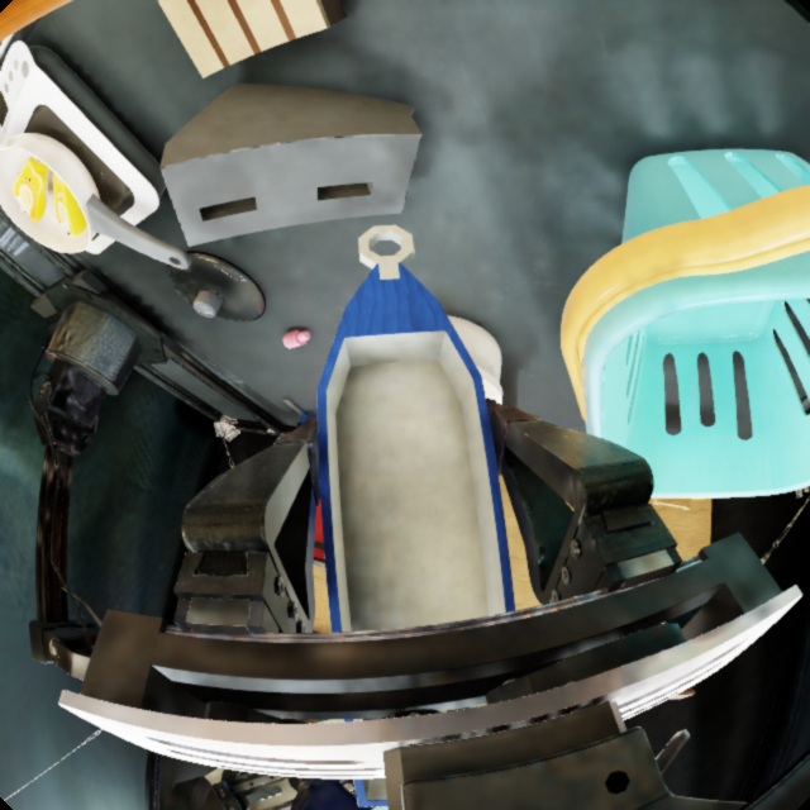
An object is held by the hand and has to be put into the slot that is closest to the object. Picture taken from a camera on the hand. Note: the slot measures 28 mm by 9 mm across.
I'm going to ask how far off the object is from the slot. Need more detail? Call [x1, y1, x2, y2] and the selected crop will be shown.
[220, 150, 480, 410]
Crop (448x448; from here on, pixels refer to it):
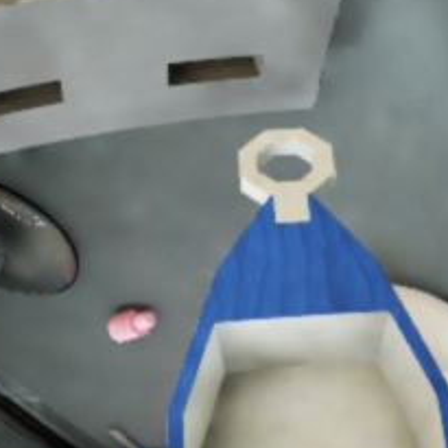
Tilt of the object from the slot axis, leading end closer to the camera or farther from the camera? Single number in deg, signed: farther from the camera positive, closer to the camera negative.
6
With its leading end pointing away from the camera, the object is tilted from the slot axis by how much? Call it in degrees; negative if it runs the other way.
6
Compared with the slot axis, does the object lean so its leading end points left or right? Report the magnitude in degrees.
right, 10°
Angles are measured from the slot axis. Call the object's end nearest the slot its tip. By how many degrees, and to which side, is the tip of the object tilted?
10° to the right
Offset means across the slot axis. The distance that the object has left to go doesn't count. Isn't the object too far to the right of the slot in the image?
Yes
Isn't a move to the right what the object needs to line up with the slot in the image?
No
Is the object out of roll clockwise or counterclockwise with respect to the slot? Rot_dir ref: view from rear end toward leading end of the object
counterclockwise
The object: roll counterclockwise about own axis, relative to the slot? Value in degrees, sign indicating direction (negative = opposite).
8
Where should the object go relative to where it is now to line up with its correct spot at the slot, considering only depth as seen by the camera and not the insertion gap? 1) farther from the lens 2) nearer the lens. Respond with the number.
2
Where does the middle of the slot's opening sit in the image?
(215, 69)
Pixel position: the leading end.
(283, 136)
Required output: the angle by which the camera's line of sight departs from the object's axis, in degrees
44°
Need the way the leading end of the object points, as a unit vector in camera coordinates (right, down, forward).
[-0.10, -0.93, 0.34]
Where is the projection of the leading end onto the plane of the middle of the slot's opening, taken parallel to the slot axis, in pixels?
(262, 78)
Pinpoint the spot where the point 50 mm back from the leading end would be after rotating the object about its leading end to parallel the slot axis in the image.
(335, 282)
